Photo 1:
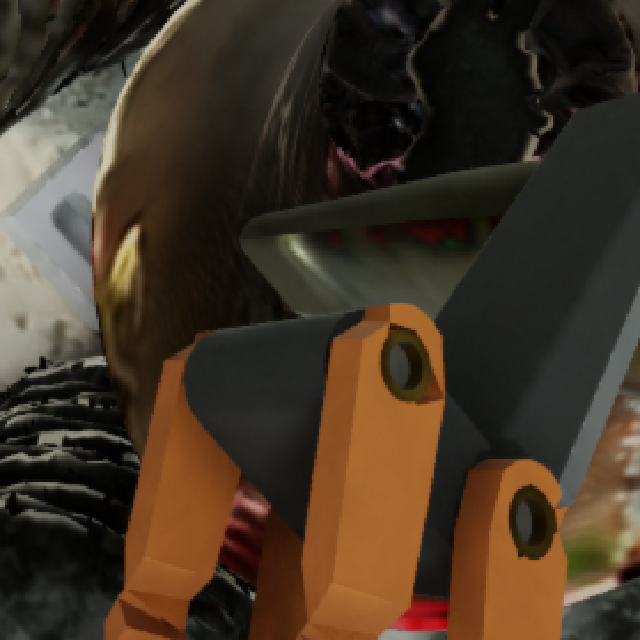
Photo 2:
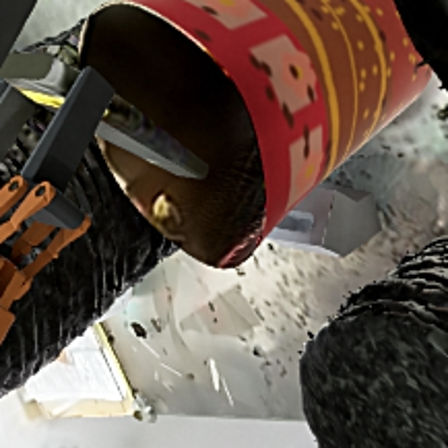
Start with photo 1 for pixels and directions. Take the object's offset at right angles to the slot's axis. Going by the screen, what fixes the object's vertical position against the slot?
Bring it higher
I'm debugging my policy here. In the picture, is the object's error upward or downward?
Downward
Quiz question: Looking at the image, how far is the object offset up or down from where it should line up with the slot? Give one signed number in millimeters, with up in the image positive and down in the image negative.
-11 mm
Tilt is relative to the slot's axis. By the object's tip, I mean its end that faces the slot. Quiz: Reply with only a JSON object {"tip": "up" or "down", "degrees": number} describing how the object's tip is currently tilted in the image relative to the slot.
{"tip": "up", "degrees": 2}
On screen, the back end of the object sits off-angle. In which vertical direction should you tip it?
Up
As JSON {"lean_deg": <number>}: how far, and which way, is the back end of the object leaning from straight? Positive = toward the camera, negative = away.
{"lean_deg": -5}
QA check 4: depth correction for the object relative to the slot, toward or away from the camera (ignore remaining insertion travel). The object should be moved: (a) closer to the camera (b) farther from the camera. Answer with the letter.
a
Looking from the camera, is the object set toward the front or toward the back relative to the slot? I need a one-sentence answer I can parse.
It is set toward the back.
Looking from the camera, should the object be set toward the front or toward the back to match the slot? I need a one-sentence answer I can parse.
It should be set toward the front.
